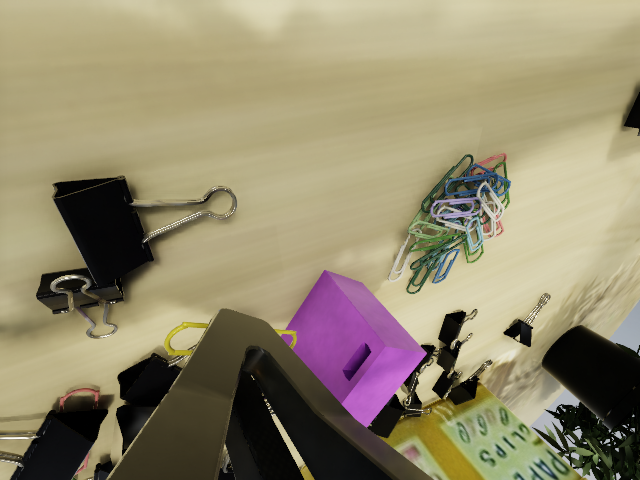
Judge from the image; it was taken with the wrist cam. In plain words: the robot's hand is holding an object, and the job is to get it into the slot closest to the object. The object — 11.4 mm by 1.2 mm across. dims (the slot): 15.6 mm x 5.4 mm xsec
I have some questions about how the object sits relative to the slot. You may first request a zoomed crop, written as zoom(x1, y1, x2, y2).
zoom(250, 270, 390, 410)
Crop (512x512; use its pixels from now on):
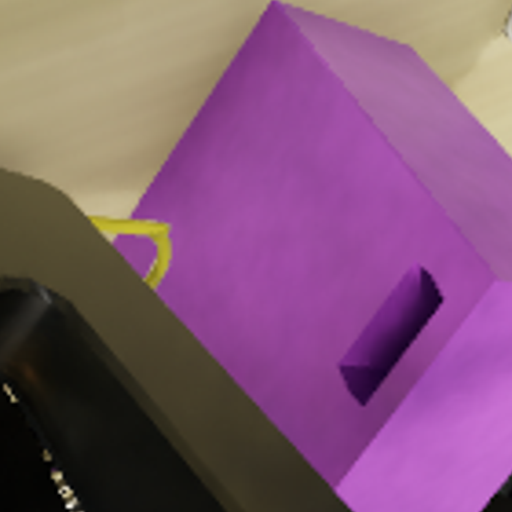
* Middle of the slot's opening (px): (389, 333)
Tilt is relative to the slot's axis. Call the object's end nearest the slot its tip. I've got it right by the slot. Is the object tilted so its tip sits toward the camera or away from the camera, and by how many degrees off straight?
Tip away from the camera, 6°
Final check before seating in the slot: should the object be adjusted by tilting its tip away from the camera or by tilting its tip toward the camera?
It should be adjusted by tilting its tip 6° toward the camera.
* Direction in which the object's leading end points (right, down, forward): [0.67, 0.27, 0.69]
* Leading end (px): (161, 275)
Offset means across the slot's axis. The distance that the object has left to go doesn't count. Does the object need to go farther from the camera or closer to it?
Closer to the camera, by 2 mm.
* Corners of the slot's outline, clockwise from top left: (417, 256), (447, 296), (360, 411), (334, 368)
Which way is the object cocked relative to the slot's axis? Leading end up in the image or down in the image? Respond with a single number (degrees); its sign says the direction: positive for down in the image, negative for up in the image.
-4
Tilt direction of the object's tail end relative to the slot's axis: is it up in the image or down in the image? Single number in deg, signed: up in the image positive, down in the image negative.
-4
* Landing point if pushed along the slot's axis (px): (373, 303)
